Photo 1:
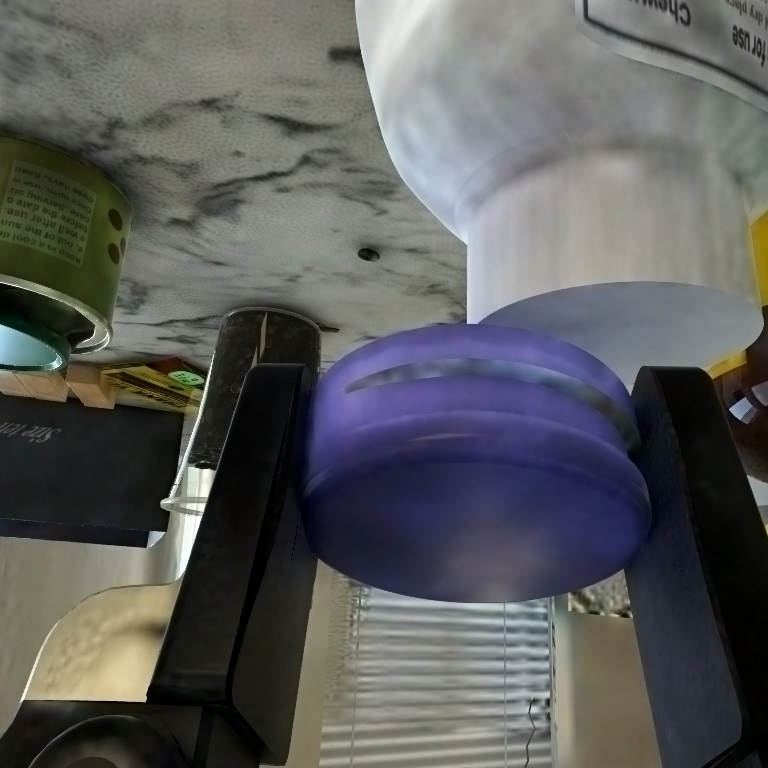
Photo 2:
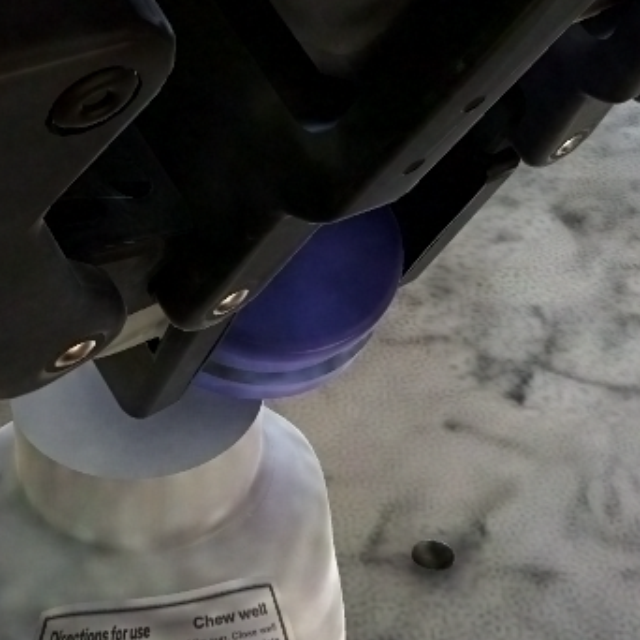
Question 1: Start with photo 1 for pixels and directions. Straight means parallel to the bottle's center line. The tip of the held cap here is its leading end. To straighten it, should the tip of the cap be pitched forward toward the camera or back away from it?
The tip should be pitched forward toward the camera.
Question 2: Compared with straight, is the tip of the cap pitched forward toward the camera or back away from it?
The tip is pitched back away from the camera.
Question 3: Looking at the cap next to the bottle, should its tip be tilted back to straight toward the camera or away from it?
Its tip should be tilted back toward the camera.
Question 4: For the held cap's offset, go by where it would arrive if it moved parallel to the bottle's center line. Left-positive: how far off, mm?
17.1 mm
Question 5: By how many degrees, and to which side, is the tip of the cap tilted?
3° to the left
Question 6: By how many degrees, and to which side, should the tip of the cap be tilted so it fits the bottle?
3° to the right
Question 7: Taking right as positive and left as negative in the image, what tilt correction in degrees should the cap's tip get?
3°
